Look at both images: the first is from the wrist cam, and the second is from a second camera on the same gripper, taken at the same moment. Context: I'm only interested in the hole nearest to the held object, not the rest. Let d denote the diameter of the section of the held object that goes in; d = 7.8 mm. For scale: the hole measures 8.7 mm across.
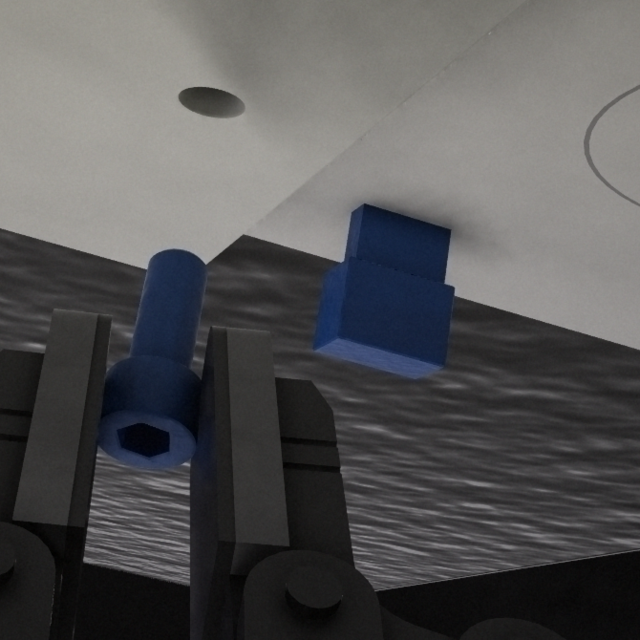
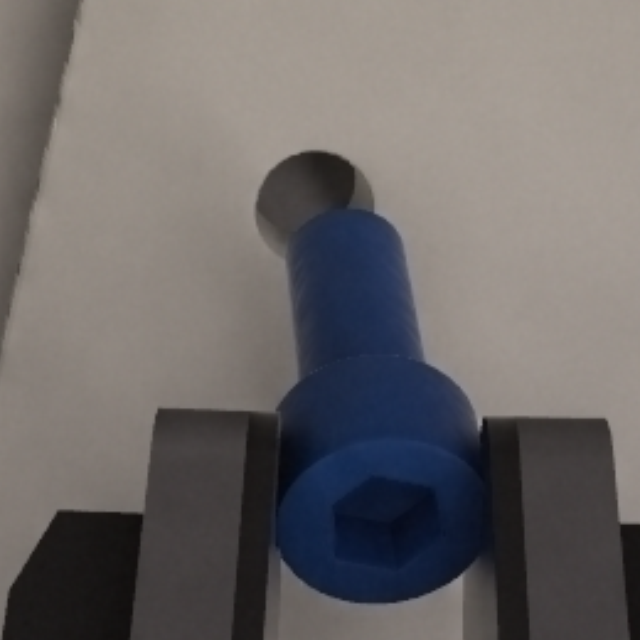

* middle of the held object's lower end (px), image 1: [178, 266]
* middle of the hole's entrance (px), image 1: [211, 103]
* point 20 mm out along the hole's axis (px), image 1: [183, 242]
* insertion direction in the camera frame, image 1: [0.18, -0.91, 0.37]
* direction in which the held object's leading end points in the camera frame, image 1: [0.13, -0.72, 0.69]
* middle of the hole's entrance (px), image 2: [314, 209]
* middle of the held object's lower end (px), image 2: [344, 254]
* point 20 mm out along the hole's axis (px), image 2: [340, 269]
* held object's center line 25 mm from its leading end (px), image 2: [381, 505]
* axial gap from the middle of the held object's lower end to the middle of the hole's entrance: 22.8 mm
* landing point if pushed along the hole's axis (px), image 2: [315, 187]
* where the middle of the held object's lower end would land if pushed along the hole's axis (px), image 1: [210, 109]
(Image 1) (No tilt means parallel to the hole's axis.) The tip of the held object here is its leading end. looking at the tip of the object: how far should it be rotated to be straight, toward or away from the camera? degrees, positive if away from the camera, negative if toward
-21.4°
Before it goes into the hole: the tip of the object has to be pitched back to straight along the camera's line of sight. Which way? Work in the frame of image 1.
Toward the lens
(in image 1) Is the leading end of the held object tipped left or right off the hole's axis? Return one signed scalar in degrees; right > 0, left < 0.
-0.3
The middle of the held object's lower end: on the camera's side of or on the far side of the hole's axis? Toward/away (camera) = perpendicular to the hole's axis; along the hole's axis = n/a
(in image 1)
far side
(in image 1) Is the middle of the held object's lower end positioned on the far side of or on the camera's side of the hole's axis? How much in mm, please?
far side, 1.7 mm
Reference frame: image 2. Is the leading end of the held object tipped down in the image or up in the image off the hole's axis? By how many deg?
up, 21.4 degrees
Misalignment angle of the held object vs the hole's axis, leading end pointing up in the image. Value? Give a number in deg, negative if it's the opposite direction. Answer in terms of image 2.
21.4
